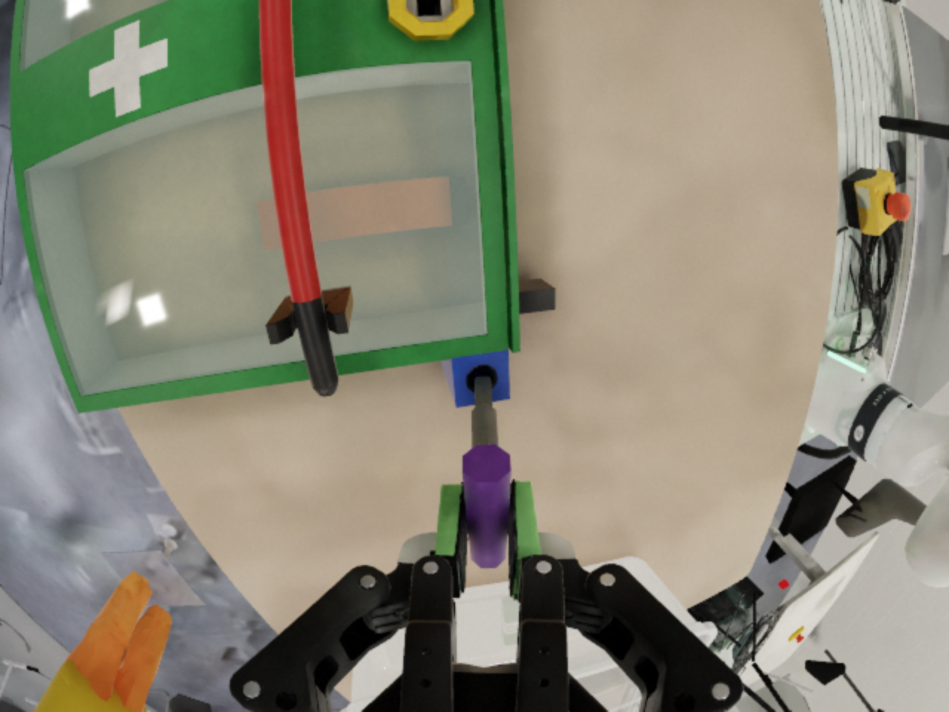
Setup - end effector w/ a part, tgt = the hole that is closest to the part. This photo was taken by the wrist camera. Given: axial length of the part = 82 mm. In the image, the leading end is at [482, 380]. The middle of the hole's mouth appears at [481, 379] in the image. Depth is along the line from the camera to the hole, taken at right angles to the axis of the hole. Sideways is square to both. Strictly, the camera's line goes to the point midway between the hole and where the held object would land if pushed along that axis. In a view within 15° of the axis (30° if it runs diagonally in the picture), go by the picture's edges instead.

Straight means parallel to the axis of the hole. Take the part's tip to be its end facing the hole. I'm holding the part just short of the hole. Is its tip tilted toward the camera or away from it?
Toward the camera.
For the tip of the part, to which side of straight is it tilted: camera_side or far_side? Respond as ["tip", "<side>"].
["tip", "camera_side"]
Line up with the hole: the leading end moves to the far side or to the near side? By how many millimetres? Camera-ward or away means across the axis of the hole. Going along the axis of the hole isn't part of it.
Far side, 0.2 mm
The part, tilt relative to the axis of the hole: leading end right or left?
Right
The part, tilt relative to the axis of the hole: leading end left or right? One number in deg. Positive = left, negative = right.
-17
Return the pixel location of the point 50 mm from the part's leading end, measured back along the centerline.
[485, 464]
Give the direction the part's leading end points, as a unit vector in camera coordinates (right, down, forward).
[-0.01, -0.64, 0.77]
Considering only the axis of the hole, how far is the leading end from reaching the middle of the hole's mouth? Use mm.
1.9 mm
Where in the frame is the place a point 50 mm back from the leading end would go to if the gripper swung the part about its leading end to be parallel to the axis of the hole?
[512, 438]
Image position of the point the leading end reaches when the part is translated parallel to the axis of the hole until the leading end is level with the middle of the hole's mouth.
[481, 379]
